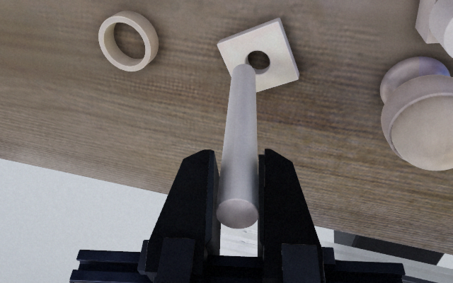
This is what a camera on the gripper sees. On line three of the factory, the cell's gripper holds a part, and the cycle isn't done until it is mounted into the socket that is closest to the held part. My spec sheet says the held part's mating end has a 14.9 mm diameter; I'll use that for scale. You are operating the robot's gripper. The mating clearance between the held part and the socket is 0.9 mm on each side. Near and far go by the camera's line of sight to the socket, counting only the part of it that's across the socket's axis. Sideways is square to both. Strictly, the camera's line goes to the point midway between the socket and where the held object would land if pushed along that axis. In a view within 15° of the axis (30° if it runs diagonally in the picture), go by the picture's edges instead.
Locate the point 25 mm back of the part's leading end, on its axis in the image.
(242, 93)
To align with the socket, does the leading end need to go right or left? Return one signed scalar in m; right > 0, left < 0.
0.005
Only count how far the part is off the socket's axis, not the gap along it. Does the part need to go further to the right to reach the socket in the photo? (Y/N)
Y
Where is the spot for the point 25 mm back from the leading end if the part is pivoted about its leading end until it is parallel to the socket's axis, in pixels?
(235, 92)
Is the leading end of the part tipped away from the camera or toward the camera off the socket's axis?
Away
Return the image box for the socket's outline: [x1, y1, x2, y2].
[245, 50, 269, 74]
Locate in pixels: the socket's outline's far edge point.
(252, 73)
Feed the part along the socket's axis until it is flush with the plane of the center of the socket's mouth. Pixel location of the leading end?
(251, 57)
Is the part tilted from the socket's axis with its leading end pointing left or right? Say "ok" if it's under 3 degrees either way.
Left
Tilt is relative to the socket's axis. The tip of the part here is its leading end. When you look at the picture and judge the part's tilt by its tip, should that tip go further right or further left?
The tip should go further right.
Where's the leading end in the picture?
(243, 74)
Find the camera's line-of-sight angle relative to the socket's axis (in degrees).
24
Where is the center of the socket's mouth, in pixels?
(257, 62)
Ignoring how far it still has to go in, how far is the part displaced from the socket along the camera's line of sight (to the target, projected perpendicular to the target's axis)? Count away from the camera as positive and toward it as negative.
-2 mm
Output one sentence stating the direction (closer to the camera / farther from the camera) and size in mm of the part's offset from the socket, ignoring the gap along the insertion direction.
The part is 2 mm closer to the camera.
